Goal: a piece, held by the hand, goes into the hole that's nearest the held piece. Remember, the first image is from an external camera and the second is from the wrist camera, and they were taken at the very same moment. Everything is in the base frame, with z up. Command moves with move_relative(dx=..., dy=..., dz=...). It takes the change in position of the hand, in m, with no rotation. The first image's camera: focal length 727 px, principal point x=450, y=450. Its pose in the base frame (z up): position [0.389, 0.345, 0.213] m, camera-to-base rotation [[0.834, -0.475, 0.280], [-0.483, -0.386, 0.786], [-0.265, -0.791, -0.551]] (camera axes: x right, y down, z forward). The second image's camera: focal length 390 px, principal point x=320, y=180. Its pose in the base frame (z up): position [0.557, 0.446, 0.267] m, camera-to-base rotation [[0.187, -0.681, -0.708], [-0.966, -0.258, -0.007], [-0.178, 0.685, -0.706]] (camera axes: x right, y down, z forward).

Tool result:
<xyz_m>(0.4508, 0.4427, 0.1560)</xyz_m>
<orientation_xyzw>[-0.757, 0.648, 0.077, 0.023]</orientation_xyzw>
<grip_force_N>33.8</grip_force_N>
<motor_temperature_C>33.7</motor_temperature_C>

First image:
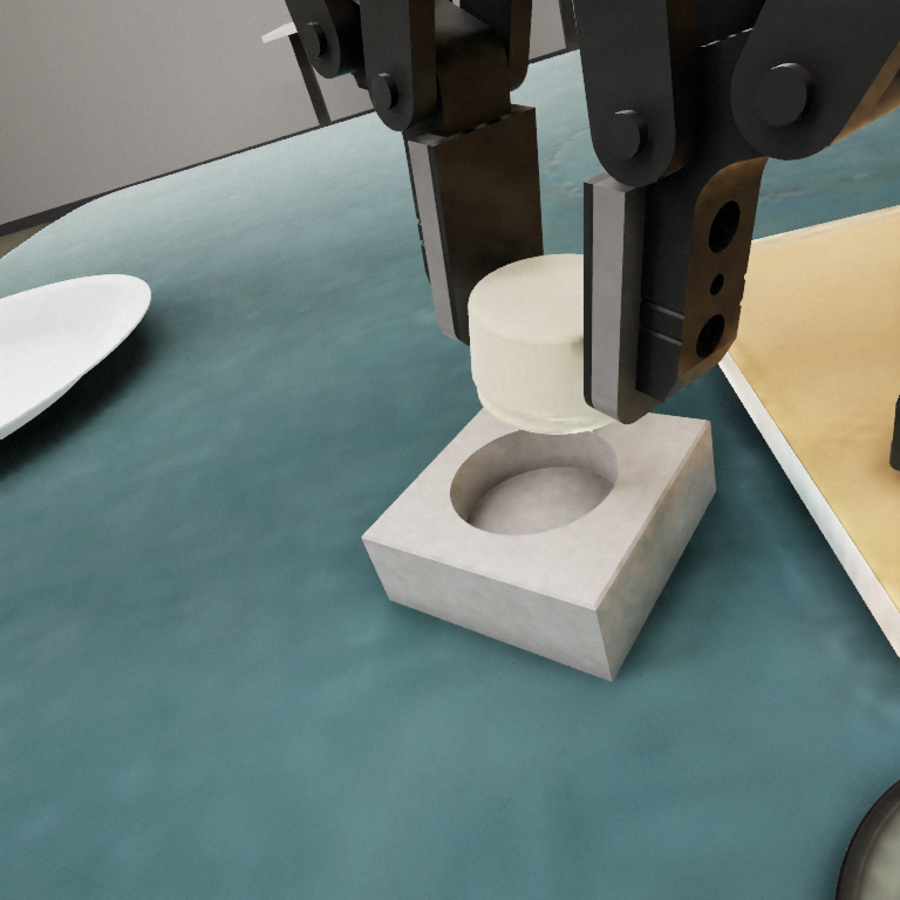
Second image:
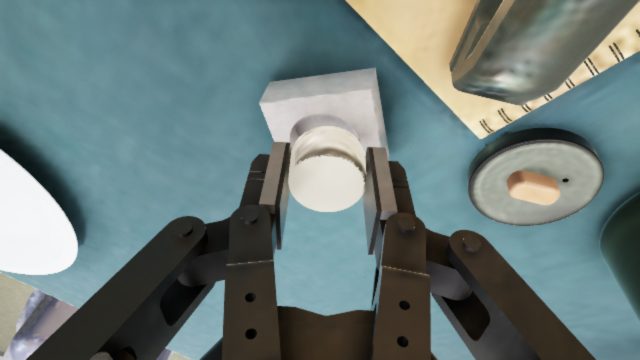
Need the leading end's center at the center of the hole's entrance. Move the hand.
move_relative(dx=-0.0087, dy=0.0027, dz=-0.0175)

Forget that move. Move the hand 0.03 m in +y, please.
move_relative(dx=0.0000, dy=0.0300, dz=0.0000)
